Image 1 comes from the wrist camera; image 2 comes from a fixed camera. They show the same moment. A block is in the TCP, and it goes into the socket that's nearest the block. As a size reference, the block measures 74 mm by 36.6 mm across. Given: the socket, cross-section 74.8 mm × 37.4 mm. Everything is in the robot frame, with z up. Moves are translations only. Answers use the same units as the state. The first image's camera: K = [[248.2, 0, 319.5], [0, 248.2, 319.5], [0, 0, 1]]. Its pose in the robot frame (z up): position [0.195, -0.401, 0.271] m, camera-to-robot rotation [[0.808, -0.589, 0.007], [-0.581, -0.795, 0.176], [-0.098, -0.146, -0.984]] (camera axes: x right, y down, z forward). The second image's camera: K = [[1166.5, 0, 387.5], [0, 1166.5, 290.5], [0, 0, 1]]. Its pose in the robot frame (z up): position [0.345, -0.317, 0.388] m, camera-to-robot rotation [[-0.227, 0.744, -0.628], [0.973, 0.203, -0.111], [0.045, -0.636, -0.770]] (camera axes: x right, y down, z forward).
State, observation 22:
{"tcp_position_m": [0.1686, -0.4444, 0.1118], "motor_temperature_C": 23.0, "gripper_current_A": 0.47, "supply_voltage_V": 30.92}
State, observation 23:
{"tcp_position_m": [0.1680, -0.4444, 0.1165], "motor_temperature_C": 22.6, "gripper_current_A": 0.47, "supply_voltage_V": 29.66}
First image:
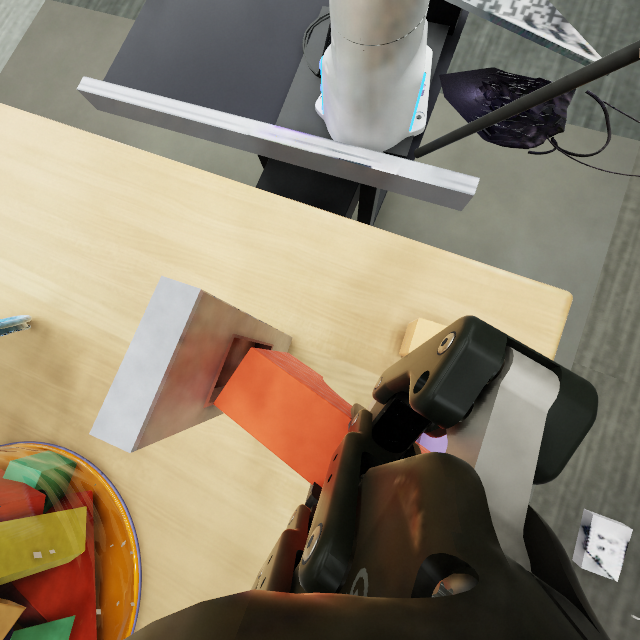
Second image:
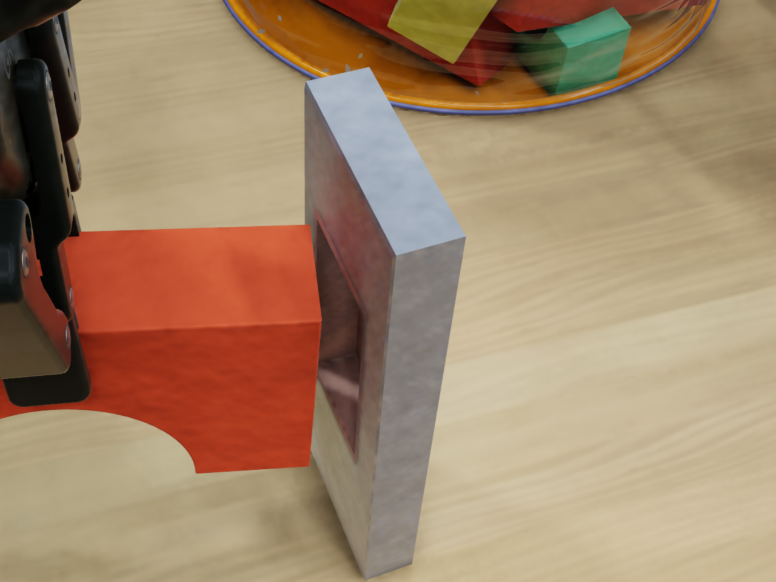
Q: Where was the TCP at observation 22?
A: [0.1686, -0.4444, 0.1118]

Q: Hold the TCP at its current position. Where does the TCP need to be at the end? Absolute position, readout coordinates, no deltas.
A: [0.1680, -0.4444, 0.1165]
